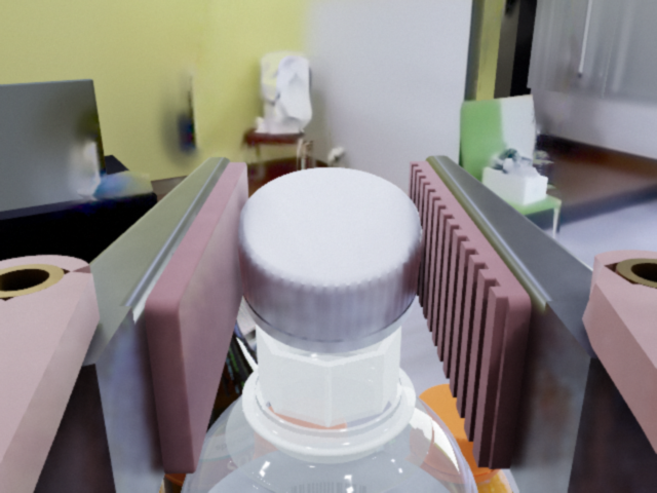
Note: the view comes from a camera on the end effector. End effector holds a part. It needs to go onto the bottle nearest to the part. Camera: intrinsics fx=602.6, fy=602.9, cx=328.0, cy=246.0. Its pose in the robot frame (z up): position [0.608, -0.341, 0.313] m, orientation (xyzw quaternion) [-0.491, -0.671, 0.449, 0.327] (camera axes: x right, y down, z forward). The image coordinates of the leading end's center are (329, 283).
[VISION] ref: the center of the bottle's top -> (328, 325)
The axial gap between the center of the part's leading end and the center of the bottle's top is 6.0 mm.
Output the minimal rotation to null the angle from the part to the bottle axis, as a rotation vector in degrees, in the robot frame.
[6, -19, 0]
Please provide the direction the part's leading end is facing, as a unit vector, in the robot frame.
[-0.33, -0.11, -0.94]
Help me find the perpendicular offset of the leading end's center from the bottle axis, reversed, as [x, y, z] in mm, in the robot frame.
[4.1, 1.1, 0.0]
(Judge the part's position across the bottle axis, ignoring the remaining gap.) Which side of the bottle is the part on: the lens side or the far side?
the far side
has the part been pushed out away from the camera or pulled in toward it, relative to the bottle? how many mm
pushed out away from the camera, 4.2 mm
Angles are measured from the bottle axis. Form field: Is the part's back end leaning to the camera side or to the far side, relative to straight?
The back end leans 20° to the camera side.
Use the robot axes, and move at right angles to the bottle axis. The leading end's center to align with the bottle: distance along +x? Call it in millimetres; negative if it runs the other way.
4.1
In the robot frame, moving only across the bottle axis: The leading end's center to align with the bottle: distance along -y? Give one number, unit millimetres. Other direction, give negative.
-1.1
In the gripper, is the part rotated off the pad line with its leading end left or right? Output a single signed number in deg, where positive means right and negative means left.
0
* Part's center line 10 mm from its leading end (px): (329, 241)
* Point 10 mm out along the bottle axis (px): (328, 273)
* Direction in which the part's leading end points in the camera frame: [0.00, 0.73, 0.68]
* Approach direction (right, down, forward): [0.00, 0.92, 0.38]
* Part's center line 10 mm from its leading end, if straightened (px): (329, 230)
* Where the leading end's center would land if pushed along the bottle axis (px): (329, 313)
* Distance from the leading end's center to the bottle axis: 4.2 mm
